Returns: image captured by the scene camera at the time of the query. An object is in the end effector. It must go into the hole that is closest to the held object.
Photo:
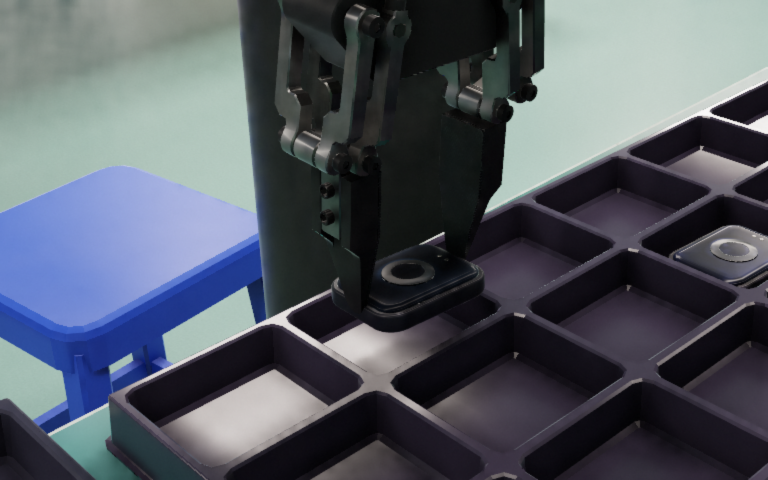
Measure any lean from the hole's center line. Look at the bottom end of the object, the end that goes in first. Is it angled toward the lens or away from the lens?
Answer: toward
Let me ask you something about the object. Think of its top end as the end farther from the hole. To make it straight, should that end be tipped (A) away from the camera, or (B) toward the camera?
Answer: B
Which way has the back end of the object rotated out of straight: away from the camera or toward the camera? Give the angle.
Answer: Away from the camera, 2°
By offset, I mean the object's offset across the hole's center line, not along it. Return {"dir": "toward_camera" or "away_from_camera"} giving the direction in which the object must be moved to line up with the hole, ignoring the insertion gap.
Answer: {"dir": "away_from_camera"}
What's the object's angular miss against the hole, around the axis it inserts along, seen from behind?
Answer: 3 degrees clockwise
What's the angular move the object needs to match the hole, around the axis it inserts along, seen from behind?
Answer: 3 degrees counterclockwise
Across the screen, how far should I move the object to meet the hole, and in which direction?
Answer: 6 mm to the left
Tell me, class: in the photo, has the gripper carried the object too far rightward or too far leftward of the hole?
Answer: It has carried it too far rightward.
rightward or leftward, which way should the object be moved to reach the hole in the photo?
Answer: leftward
